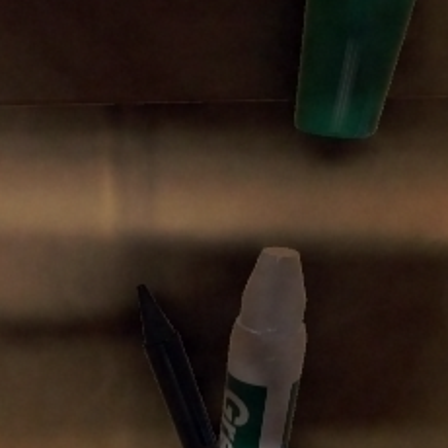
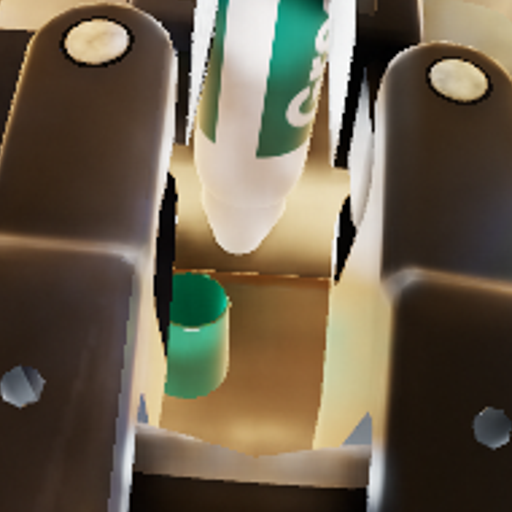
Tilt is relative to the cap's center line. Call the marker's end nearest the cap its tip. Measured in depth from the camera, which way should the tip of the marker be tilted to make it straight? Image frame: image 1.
Toward the camera
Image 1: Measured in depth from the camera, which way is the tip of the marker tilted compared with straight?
Away from the camera
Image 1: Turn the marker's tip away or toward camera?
toward
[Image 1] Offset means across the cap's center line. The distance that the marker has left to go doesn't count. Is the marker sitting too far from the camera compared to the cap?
No
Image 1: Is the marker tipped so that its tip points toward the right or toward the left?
Its tip points toward the left.
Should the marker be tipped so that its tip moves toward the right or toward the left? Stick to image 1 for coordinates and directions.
Its tip should move toward the right.
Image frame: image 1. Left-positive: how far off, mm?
6.3 mm
